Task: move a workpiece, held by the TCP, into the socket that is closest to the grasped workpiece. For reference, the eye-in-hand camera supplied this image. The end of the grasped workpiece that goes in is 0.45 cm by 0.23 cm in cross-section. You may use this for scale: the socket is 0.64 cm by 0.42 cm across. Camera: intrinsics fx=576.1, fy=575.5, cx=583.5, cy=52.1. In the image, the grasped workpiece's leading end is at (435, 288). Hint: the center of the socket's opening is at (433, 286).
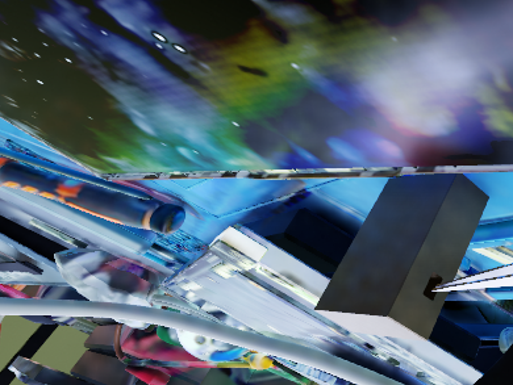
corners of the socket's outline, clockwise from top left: (433, 271), (443, 278), (433, 301), (422, 294)
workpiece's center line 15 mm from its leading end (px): (472, 281)
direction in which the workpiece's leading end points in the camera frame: [-0.77, 0.34, 0.54]
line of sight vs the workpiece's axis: 38°
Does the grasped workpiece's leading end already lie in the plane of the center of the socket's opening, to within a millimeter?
no
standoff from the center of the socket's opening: 3.6 mm
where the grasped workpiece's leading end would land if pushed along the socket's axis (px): (426, 287)
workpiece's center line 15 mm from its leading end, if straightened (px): (474, 290)
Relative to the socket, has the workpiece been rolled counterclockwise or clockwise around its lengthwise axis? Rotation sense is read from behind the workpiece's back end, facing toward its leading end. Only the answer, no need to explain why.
clockwise
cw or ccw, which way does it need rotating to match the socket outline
ccw
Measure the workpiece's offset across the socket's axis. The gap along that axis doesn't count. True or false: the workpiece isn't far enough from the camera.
True
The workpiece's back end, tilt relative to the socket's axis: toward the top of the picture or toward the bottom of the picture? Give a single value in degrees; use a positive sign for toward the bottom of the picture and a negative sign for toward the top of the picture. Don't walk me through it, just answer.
-8
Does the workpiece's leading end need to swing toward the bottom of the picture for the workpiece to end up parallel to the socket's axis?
no
